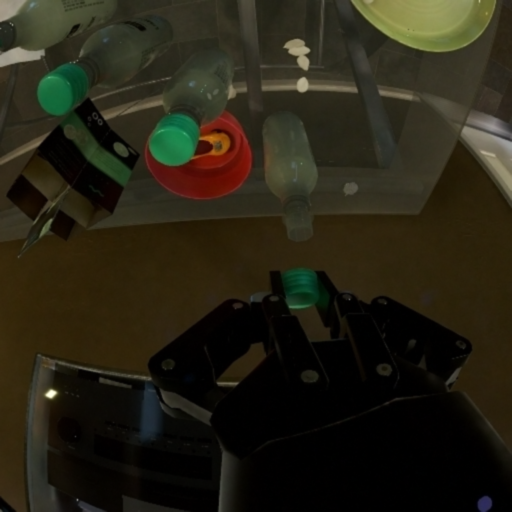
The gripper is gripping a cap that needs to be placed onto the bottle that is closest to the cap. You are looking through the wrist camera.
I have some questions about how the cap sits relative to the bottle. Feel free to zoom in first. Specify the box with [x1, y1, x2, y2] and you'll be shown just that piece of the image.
[230, 220, 350, 340]
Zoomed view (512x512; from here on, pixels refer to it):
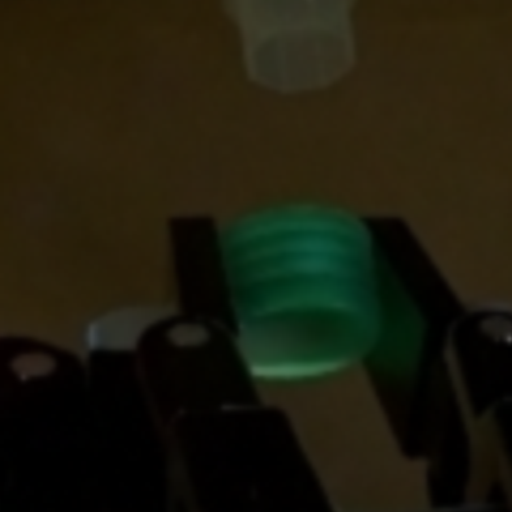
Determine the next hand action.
Shift the cap 5.5 mm right and 2.6 mm away from the camera. Then push it straight on.
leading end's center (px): (288,247)
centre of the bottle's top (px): (300,58)
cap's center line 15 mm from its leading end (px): (298,335)
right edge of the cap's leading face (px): (372,237)
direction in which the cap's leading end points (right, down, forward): [-0.01, -0.82, 0.57]
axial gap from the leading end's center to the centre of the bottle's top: 37.8 mm
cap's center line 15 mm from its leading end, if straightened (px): (297,336)
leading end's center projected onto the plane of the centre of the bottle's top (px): (268,53)
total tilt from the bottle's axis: 1.9 degrees
